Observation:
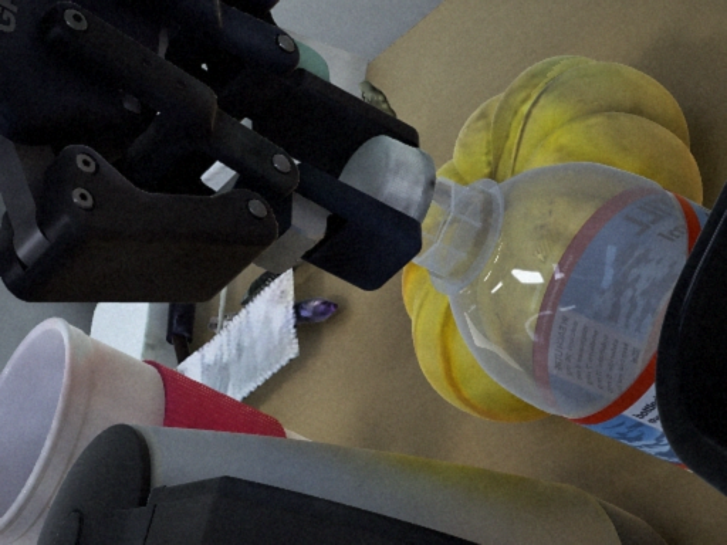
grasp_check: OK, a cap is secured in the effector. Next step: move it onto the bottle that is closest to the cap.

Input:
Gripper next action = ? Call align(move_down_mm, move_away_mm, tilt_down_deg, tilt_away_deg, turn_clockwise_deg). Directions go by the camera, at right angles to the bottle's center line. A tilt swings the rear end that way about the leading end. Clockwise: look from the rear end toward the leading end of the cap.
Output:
align(0.2, -0.7, 1, 2, 0)
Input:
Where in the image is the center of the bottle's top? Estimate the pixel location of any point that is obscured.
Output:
(428, 219)
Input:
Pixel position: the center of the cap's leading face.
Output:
(401, 206)
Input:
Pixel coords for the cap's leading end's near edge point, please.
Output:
(425, 217)
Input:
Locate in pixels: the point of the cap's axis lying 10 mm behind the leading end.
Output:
(367, 190)
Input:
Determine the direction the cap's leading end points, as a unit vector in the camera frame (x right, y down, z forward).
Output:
[0.82, 0.37, 0.44]
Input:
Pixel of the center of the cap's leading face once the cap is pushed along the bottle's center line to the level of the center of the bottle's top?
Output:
(427, 218)
